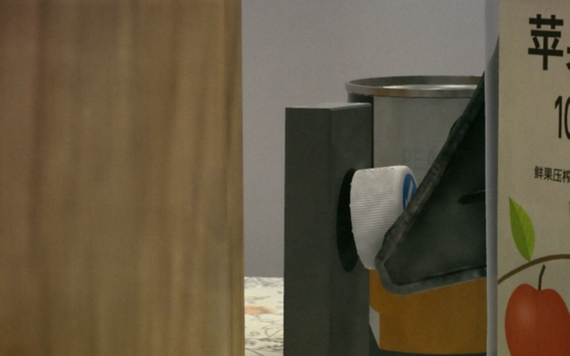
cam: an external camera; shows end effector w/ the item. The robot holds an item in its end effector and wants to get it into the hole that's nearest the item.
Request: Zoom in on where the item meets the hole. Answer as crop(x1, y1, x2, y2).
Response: crop(270, 120, 460, 310)
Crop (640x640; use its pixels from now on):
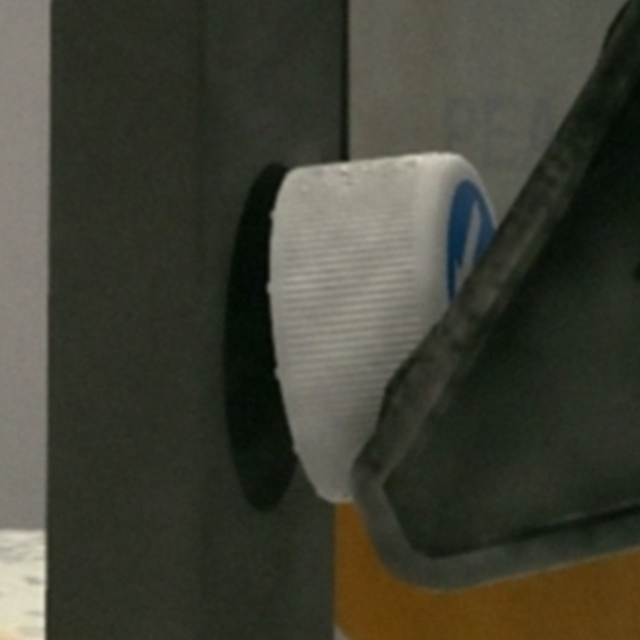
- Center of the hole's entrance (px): (270, 337)
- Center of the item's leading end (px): (313, 335)
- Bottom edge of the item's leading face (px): (330, 502)
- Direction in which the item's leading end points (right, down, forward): [-0.95, 0.11, 0.28]
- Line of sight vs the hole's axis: 75°
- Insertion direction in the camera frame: [-0.96, -0.03, 0.29]
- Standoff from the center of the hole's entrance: 4.0 mm
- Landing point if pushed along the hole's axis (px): (269, 333)
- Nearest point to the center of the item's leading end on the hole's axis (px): (313, 338)
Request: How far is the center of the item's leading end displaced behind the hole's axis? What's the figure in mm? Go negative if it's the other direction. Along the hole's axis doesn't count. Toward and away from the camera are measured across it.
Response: -0.3
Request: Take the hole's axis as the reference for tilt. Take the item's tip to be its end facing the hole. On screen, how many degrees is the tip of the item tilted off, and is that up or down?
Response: 8°, down
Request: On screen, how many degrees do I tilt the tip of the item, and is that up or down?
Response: 8°, up
